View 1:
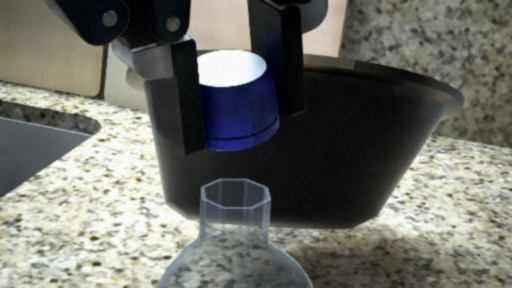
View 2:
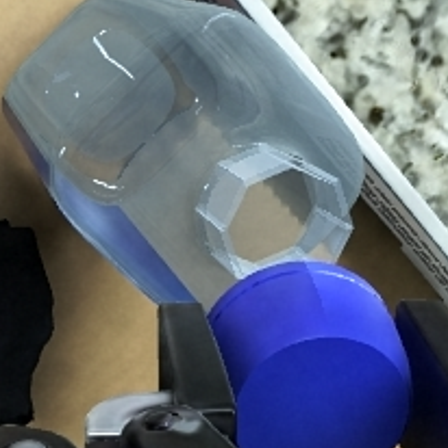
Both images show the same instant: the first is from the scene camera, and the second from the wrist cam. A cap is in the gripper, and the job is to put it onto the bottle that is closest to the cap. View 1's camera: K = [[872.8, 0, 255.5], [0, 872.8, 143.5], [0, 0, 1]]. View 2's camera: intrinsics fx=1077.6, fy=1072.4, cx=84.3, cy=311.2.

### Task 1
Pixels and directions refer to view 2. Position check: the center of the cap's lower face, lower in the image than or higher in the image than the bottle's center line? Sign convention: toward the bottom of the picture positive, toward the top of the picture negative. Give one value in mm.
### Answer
12
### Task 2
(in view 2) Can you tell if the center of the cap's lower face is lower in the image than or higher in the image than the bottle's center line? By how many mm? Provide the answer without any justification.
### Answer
lower, 12 mm
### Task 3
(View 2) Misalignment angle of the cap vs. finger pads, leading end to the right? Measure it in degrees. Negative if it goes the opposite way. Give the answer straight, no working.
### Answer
-1
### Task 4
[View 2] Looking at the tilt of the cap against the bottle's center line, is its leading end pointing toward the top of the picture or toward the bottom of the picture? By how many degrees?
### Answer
up, 5°
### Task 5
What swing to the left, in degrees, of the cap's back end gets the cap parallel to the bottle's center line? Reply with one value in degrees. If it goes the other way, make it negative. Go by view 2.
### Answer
-9
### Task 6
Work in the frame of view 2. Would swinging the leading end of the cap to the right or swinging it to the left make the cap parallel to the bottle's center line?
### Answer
left
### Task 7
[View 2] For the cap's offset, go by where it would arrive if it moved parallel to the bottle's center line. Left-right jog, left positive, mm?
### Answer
-9 mm
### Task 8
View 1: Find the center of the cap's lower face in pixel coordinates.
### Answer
(230, 126)
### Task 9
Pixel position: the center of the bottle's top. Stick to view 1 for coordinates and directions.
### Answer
(235, 193)
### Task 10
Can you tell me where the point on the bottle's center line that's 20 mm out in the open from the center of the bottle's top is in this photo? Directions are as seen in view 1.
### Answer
(237, 140)
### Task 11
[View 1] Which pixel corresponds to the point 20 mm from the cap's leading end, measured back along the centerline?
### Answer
(227, 71)
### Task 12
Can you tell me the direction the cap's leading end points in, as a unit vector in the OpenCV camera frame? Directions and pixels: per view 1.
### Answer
[0.04, 0.85, 0.53]
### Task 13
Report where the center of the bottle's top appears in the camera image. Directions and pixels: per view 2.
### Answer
(287, 228)
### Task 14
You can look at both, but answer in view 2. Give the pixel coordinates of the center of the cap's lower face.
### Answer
(293, 348)
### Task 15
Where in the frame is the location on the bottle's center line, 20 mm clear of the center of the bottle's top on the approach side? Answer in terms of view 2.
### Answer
(328, 257)
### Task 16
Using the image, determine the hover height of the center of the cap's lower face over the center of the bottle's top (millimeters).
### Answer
31 mm
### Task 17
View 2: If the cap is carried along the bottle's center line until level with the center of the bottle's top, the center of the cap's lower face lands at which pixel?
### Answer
(235, 291)
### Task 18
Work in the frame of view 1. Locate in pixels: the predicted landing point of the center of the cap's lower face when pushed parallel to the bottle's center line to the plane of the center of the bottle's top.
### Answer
(227, 212)
